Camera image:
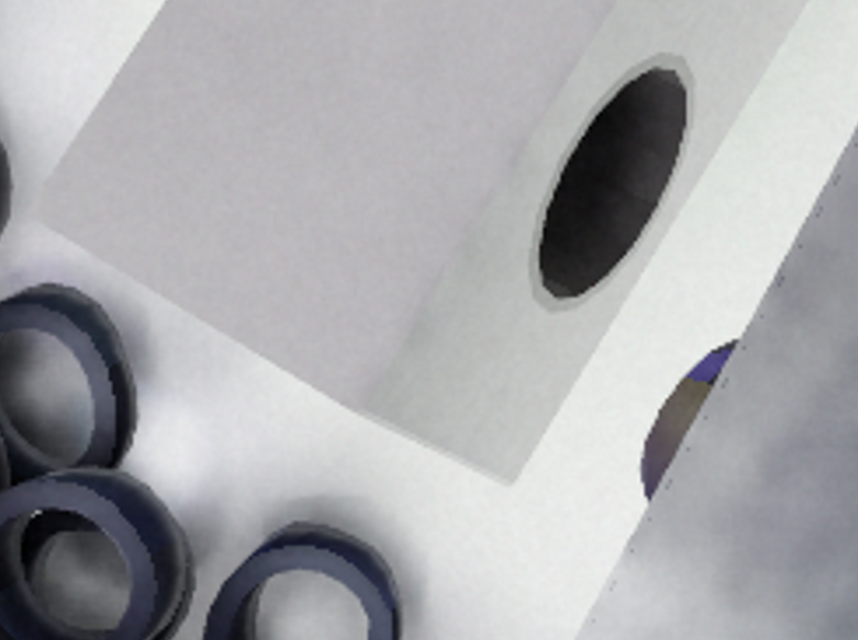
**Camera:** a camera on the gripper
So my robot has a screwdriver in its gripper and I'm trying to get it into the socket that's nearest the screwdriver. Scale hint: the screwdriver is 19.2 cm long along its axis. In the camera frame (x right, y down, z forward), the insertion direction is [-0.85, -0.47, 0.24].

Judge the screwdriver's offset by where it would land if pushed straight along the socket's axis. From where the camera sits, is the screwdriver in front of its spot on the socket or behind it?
in front

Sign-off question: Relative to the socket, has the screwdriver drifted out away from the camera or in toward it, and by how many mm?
In toward the camera, 3 mm

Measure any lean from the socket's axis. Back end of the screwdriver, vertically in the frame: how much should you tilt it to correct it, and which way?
2°, up

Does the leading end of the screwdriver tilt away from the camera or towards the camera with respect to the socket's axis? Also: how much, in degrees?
7° away

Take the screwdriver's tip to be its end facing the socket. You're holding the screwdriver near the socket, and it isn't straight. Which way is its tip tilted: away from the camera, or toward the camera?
away
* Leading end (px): (697, 416)
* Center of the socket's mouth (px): (615, 186)
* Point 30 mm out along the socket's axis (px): (849, 313)
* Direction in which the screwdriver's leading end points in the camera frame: [-0.80, -0.48, 0.35]
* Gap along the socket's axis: 22 mm
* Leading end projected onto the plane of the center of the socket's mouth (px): (528, 320)
